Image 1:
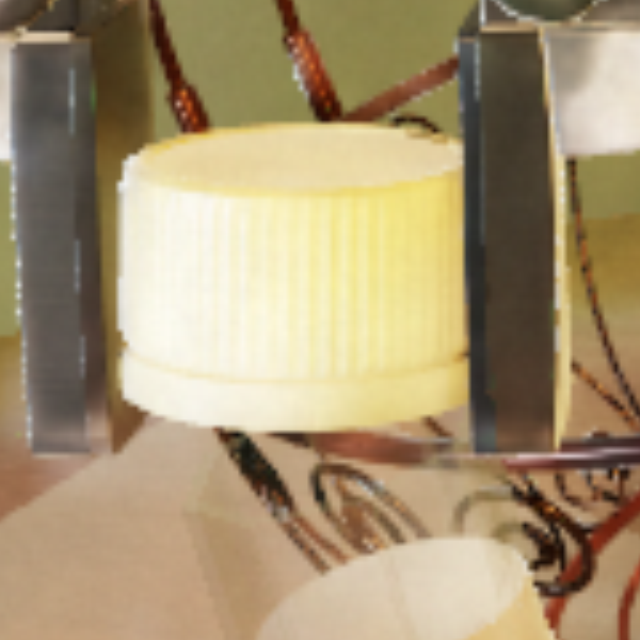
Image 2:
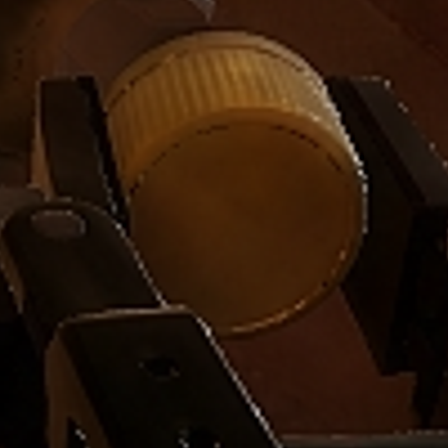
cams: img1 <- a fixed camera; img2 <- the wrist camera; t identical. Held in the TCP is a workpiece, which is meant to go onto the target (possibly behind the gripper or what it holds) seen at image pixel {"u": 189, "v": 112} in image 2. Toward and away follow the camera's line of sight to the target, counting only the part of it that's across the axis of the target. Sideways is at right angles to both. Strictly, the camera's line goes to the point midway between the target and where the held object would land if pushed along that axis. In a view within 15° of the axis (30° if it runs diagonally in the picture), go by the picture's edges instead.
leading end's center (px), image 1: (307, 377)
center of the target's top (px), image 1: (332, 448)
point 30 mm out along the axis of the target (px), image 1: (231, 135)
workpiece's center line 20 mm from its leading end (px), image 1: (306, 156)
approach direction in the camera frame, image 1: [0.26, 0.93, 0.25]
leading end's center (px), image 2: (212, 151)
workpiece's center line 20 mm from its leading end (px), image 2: (237, 234)
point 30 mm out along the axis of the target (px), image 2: (295, 198)
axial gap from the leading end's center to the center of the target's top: 5.7 mm
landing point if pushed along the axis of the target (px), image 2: (194, 136)
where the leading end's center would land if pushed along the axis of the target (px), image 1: (326, 435)

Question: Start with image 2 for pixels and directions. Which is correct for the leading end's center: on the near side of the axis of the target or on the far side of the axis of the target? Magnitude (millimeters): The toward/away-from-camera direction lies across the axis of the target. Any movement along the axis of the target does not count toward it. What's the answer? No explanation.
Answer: far side, 3.0 mm

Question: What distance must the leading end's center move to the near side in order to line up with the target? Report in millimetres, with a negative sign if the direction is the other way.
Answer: 3.0

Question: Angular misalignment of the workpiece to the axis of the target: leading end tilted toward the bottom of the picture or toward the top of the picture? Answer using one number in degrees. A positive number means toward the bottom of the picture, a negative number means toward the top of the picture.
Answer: -16

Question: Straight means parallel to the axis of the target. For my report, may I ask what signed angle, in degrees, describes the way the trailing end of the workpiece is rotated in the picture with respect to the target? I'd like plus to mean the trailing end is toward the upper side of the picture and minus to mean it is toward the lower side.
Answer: -16°

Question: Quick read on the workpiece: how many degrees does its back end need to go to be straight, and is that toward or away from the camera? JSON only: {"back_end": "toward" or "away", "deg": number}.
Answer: {"back_end": "away", "deg": 7}

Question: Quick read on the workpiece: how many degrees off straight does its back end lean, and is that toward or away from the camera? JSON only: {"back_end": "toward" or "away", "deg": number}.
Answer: {"back_end": "toward", "deg": 7}

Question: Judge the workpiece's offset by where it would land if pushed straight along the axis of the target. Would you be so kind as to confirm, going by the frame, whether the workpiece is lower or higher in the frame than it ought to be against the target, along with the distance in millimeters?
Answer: Lower, 2.0 mm

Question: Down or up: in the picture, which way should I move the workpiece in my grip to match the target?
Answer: up
